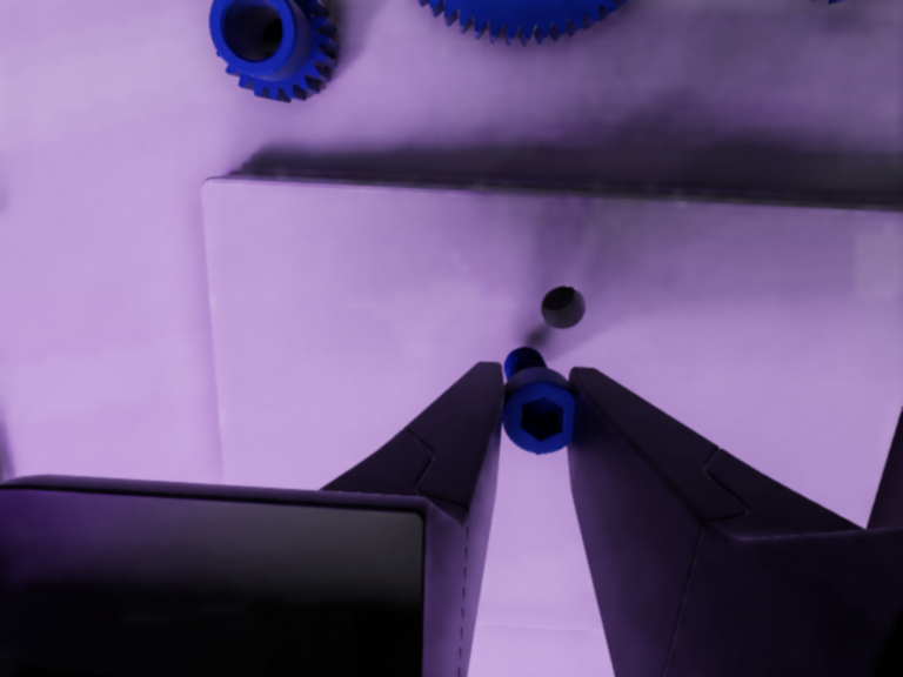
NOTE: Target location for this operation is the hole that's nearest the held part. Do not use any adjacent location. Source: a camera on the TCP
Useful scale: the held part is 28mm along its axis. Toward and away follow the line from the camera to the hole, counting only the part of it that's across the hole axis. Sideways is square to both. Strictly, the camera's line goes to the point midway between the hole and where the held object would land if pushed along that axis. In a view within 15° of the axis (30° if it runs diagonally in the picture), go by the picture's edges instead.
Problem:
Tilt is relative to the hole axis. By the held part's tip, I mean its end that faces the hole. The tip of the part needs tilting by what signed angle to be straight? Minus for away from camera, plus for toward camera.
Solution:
+3.1°
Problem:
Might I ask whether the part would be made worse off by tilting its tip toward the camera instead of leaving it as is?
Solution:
No
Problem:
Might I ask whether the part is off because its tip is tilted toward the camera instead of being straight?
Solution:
No
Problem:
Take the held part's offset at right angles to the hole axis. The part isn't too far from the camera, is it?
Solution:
Yes, it is.
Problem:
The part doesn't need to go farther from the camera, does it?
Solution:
No, it doesn't.
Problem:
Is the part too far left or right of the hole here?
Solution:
left
